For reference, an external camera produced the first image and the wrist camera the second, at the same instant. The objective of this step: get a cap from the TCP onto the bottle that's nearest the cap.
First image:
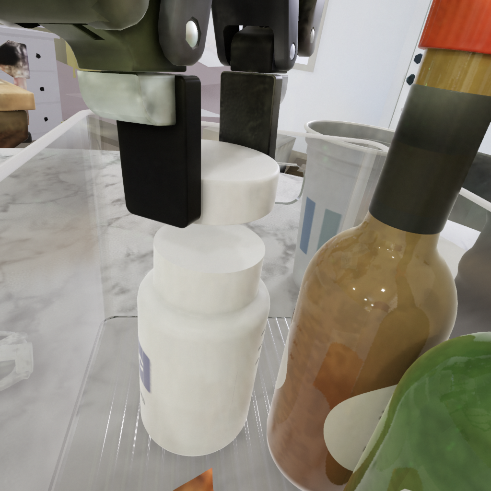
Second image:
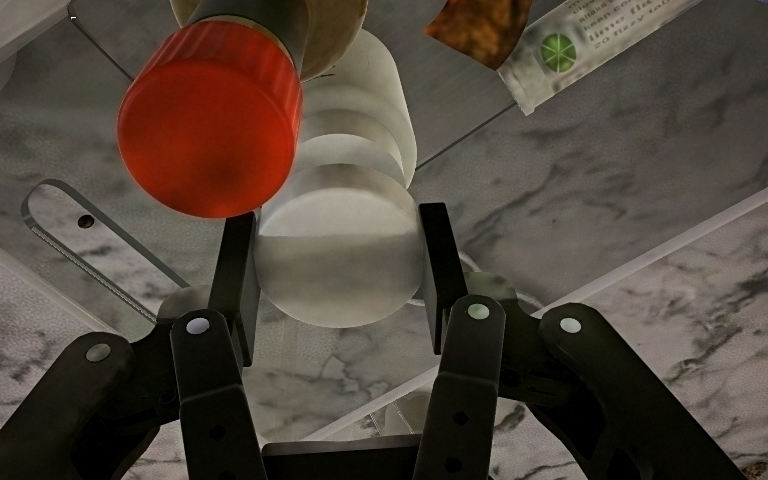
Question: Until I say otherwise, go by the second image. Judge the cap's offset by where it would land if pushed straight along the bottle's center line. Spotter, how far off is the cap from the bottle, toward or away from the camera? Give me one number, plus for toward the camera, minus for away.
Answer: -3.3 mm
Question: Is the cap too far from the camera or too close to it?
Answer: Too far from the camera, by 3.3 mm.
